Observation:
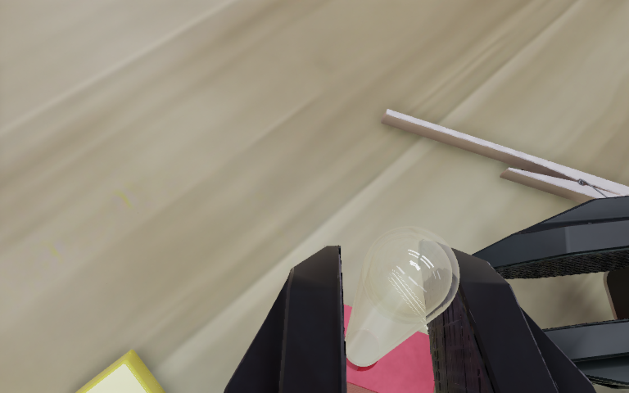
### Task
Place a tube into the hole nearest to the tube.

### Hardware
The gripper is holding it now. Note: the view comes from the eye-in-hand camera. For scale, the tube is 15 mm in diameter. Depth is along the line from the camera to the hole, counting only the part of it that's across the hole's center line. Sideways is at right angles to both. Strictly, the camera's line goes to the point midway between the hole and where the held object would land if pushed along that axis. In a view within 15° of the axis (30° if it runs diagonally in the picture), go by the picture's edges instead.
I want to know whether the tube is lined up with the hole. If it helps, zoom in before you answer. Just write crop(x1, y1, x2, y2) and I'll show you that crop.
crop(310, 233, 470, 393)
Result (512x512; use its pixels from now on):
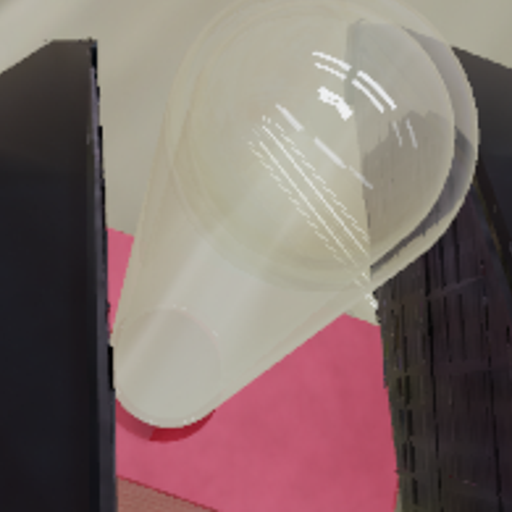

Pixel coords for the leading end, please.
(167, 363)

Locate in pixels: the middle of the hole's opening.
(160, 374)

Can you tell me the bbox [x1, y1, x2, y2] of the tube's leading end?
[106, 301, 229, 427]

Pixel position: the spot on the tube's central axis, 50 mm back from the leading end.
(192, 325)

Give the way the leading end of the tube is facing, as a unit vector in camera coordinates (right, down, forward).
[0.04, 0.33, 0.94]

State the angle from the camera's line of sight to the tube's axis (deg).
5°

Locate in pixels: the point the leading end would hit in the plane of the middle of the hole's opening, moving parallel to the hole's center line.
(158, 368)

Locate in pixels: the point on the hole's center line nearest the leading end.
(169, 369)

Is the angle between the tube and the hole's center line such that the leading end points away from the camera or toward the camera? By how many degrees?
away, 14°

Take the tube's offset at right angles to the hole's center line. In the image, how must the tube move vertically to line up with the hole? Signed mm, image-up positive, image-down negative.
-1 mm

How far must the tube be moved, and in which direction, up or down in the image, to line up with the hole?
1 mm down

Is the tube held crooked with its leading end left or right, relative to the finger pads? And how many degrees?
right, 1°
